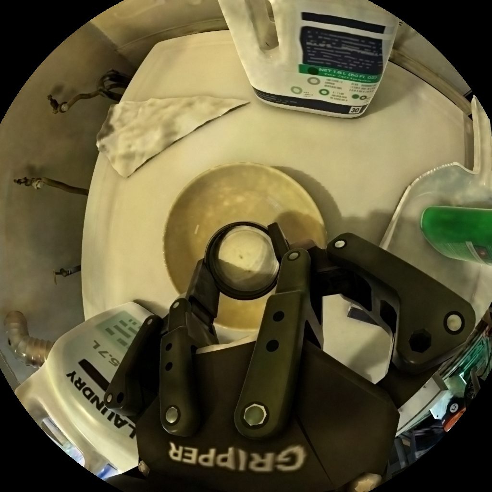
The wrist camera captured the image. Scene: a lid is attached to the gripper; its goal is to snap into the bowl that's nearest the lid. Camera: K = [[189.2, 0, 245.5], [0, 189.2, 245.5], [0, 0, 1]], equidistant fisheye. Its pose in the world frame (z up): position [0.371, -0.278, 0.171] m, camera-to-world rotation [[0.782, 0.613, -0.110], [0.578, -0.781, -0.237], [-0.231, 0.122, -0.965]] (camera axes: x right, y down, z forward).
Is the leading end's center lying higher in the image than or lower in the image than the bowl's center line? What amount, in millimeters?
0 mm

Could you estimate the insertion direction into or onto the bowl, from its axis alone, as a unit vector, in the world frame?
[0.00, 0.00, -1.00]

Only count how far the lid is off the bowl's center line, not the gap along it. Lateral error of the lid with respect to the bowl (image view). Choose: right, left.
Right

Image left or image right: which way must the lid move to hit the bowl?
Image left

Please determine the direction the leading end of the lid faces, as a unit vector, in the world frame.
[-0.08, 0.03, -1.00]

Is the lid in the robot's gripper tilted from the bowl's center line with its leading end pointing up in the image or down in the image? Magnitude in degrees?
up, 4 degrees

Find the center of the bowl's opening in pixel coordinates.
[235, 252]

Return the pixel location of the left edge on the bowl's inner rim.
[164, 249]

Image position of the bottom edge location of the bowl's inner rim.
[236, 329]

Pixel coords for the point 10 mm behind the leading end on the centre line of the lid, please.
[242, 262]

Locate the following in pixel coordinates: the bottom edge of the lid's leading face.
[246, 292]

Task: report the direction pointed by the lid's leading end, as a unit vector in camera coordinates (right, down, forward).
[0.18, -0.19, 0.96]

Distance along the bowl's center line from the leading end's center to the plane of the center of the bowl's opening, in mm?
20 mm

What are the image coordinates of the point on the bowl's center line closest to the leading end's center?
[226, 256]

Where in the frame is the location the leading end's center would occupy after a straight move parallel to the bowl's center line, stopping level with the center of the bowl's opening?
[251, 253]
